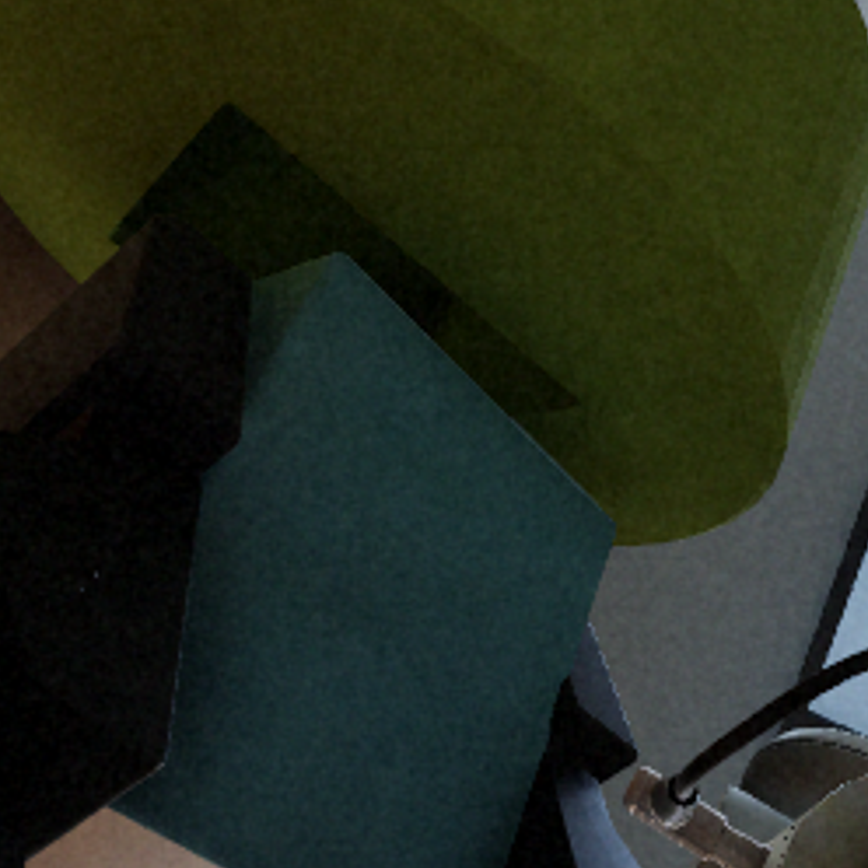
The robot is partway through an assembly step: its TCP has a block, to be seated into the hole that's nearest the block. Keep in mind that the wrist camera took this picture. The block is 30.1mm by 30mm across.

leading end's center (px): (355, 418)
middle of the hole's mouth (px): (317, 311)
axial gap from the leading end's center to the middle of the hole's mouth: 5.1 mm
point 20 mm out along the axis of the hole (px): (170, 538)
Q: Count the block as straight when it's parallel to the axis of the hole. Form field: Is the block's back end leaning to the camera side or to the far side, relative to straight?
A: The back end leans 5.3° to the camera side.
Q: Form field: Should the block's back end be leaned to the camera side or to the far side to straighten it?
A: The back end should be leaned 5.3° to the far side.
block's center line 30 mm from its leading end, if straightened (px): (125, 810)
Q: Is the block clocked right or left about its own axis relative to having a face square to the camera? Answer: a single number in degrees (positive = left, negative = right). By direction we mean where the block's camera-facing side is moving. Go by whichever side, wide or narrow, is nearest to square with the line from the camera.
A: -30.1
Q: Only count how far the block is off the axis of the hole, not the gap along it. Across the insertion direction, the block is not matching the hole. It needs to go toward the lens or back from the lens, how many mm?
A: Toward the lens, 2.0 mm.
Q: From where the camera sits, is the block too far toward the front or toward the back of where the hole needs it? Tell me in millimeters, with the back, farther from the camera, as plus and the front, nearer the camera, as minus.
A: +2.0 mm
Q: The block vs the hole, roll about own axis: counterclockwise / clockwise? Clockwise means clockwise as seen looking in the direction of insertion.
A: clockwise
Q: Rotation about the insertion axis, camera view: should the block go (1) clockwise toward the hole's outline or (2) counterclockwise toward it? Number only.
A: 2
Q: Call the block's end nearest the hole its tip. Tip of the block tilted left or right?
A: Left
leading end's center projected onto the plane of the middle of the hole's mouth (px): (386, 365)
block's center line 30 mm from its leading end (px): (141, 822)
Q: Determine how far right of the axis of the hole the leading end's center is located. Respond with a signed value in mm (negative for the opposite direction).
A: 6.8
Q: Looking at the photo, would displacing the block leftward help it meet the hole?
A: Yes
